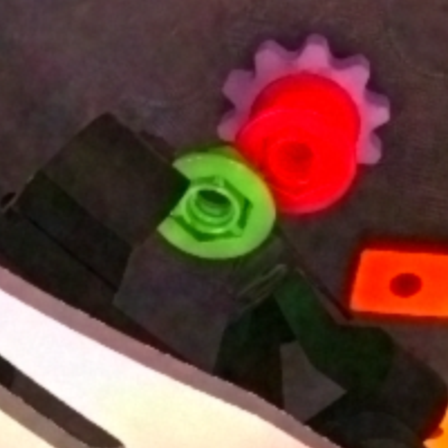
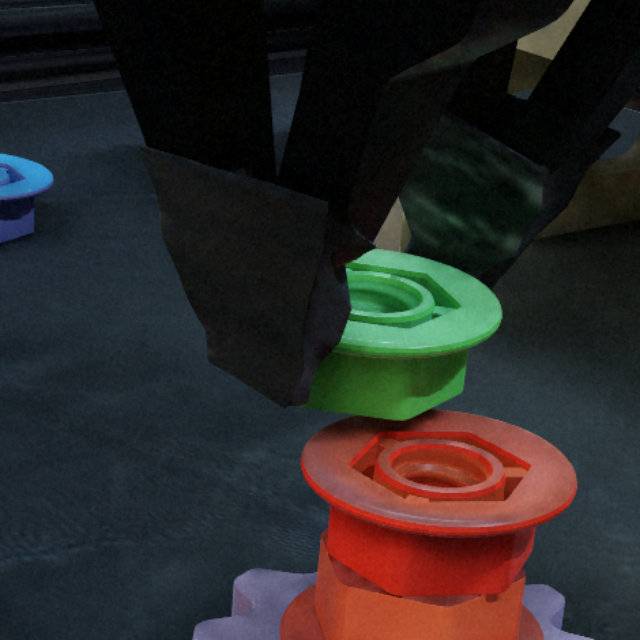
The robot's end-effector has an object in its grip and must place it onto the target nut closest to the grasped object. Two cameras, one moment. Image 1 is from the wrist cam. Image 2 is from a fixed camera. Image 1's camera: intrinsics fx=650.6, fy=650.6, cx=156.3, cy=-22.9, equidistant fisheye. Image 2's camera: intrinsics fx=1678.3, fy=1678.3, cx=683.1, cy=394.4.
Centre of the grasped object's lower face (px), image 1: (218, 184)
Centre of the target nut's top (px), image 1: (292, 163)
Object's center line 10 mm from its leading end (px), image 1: (211, 204)
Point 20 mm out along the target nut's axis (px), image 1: (282, 205)
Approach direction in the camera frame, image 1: [0.30, -0.26, 0.92]
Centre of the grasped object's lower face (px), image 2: (364, 378)
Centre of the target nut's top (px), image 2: (441, 460)
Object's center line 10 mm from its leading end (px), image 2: (371, 310)
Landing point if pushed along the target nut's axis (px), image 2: (362, 395)
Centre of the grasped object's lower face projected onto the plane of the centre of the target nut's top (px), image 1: (220, 180)
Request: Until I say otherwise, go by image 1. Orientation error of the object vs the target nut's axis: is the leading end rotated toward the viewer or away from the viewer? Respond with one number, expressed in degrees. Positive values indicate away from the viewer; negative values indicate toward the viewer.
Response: +1
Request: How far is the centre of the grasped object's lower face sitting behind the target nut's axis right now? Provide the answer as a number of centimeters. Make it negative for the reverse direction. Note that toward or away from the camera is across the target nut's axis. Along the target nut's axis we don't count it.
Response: +1.2
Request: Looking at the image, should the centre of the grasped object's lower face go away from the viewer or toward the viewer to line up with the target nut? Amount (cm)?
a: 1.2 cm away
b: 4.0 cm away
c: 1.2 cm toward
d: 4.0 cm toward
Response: c
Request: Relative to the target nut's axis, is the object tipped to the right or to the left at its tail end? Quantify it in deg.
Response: Right, 2°
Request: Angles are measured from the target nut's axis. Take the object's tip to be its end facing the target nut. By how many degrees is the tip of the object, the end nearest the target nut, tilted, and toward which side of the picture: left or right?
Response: 2° to the left
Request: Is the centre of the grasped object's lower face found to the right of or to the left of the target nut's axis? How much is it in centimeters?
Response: Left, 1.8 cm
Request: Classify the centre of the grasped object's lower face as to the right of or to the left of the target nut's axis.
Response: Left
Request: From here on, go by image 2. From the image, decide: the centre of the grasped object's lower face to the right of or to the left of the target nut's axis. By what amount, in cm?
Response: Left, 1.1 cm
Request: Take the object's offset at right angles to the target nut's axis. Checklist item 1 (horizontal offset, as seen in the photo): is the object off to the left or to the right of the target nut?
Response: Left
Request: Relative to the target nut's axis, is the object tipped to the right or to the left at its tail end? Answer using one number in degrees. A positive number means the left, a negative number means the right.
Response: 0
